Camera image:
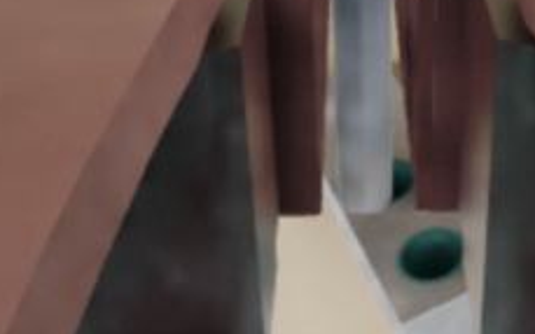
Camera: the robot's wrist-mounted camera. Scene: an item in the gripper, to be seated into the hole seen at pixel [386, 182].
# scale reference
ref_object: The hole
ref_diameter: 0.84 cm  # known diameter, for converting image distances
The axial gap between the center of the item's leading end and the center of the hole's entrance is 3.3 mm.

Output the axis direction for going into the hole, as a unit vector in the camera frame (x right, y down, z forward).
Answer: [0.28, 0.82, 0.50]

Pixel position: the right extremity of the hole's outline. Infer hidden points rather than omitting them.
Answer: [412, 172]

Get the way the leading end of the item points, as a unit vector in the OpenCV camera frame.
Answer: [0.02, 0.90, 0.44]

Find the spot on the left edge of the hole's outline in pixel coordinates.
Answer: [360, 191]

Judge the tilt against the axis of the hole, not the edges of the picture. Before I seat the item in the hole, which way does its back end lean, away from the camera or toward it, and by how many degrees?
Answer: Away from the camera, by 2 degrees.

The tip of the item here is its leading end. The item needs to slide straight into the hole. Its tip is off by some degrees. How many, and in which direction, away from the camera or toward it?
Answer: 2 degrees, toward the camera.

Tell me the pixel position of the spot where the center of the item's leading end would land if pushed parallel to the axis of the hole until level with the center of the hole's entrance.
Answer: [371, 217]

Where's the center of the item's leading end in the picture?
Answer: [365, 201]

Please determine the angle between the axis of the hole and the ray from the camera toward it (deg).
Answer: 50

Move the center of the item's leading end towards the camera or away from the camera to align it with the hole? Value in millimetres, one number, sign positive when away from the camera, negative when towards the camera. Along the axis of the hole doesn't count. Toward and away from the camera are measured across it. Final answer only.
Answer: 6.2

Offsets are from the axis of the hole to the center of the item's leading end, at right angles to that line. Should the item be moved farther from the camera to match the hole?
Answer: Yes

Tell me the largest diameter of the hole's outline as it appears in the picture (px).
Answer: 56

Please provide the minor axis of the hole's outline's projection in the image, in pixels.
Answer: 37

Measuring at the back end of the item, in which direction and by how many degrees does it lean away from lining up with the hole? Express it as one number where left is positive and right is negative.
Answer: -16°

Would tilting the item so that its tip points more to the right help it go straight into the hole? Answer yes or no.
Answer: yes

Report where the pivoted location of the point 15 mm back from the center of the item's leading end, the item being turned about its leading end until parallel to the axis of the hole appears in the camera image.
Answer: [335, 121]
